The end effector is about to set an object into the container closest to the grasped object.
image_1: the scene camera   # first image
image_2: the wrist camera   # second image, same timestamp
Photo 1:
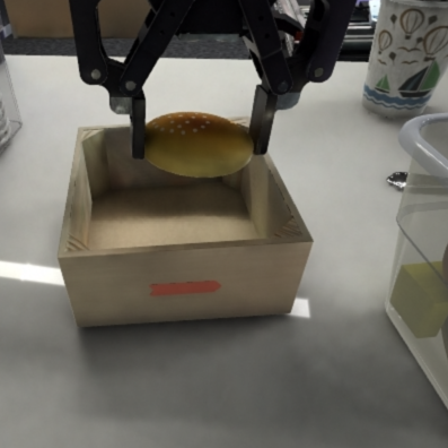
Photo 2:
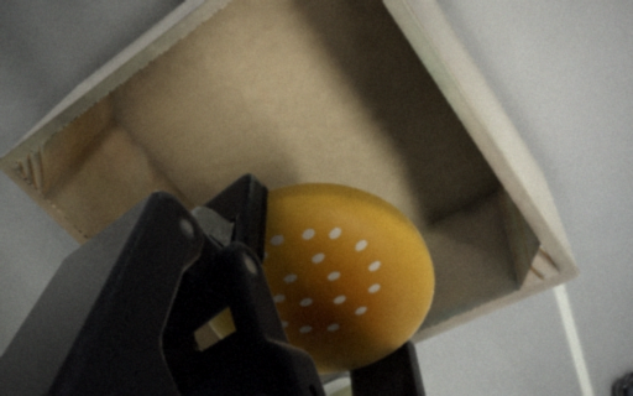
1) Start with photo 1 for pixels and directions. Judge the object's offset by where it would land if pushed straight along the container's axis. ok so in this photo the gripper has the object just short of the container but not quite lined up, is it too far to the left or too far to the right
too far to the right
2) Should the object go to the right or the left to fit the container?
It should go to the left.
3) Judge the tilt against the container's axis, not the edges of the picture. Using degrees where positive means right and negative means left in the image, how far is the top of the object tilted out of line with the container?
4°
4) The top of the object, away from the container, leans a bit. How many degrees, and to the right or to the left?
4° to the right
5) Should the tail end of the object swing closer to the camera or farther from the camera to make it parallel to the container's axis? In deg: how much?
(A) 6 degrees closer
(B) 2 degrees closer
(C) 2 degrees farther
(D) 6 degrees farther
A
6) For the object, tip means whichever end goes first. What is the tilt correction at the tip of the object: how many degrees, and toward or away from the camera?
6° away from the camera
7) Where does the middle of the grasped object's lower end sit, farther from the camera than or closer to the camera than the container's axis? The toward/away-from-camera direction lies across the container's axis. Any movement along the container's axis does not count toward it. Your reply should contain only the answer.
Farther
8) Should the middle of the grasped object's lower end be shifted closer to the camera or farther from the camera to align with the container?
Closer
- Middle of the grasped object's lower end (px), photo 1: [194, 150]
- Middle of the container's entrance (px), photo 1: [171, 173]
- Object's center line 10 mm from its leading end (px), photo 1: [196, 135]
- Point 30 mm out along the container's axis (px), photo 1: [171, 131]
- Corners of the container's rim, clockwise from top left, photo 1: [82, 129], [245, 118], [302, 236], [64, 252]
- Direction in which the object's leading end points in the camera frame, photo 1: [-0.03, 0.82, 0.58]
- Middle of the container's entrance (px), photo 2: [284, 219]
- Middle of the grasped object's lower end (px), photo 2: [315, 274]
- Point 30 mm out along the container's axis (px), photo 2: [266, 281]
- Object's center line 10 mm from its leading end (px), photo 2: [315, 297]
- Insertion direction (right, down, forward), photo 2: [0.12, -0.54, 0.83]
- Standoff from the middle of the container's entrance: 14.0 mm
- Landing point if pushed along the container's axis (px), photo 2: [321, 246]
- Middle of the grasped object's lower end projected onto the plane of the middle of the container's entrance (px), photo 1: [194, 168]
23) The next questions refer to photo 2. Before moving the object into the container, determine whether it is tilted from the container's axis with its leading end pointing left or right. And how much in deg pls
7 degrees left
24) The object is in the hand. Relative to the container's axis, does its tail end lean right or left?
Right
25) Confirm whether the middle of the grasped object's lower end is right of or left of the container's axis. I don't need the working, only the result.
Right
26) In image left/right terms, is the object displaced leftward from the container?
No
